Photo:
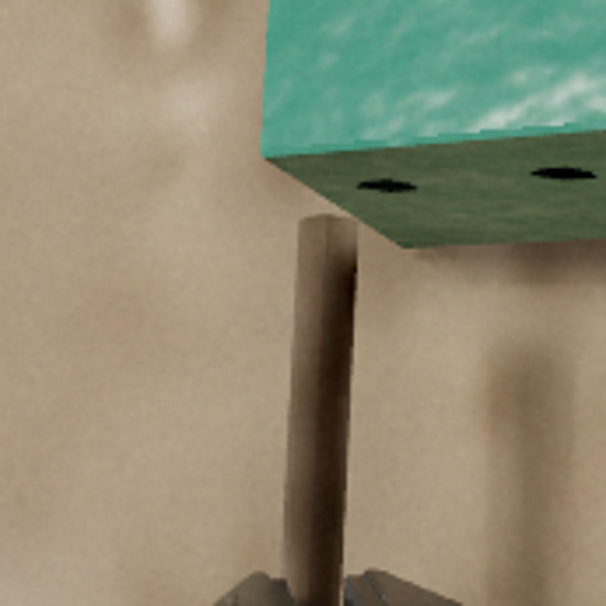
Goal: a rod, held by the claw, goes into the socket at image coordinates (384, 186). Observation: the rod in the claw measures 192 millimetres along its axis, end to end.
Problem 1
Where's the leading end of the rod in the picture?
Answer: (331, 218)
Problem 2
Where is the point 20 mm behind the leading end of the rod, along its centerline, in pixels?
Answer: (317, 473)
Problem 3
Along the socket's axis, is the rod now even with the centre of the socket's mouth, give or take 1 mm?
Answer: no
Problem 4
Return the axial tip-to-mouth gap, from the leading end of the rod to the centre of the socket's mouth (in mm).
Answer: 5.5 mm
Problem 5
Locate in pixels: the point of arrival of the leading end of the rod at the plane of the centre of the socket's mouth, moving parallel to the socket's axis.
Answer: (334, 150)
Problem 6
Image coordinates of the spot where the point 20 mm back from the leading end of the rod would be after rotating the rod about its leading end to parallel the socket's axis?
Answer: (317, 473)
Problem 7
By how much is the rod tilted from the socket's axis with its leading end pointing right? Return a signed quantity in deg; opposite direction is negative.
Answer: 0
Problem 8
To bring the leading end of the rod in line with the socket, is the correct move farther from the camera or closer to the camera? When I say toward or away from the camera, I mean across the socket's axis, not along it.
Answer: farther
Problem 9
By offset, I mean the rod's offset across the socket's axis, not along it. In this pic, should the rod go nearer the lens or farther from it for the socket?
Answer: Farther
